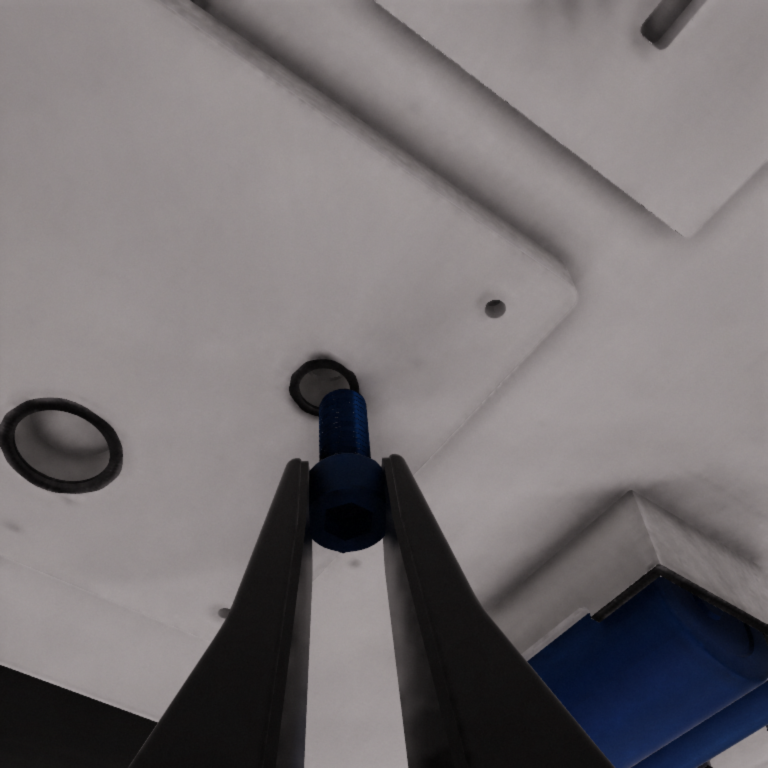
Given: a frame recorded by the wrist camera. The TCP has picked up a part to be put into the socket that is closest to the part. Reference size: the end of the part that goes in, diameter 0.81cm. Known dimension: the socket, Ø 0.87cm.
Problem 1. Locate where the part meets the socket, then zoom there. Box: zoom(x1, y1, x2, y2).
zoom(240, 330, 430, 520)
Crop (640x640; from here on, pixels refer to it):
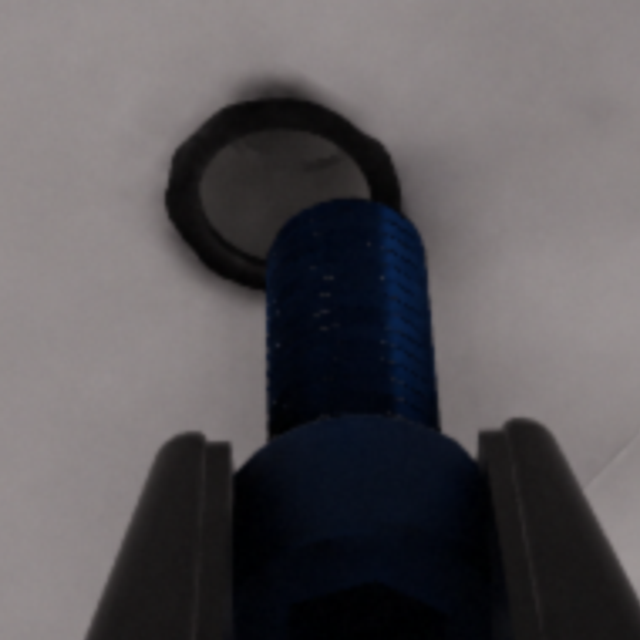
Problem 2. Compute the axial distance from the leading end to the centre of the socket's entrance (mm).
2
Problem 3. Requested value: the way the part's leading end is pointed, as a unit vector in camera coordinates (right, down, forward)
[-0.07, -0.56, 0.82]
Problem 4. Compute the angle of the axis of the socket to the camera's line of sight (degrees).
35
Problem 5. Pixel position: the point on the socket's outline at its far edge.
(279, 270)
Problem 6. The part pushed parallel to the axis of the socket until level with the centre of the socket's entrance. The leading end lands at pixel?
(347, 236)
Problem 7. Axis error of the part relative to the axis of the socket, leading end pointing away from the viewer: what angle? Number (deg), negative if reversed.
0
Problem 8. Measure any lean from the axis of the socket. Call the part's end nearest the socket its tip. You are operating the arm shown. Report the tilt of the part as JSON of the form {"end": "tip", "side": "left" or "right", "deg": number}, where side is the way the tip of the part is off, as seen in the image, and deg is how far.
{"end": "tip", "side": "left", "deg": 4}
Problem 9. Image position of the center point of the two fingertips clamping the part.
(340, 466)
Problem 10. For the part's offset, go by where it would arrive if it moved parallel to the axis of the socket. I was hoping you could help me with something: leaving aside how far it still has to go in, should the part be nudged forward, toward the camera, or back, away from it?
forward
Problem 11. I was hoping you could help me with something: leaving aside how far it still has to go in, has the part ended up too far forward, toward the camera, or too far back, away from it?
back
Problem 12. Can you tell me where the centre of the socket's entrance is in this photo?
(284, 200)
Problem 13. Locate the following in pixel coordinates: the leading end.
(346, 256)
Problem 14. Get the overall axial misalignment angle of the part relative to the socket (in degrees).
4
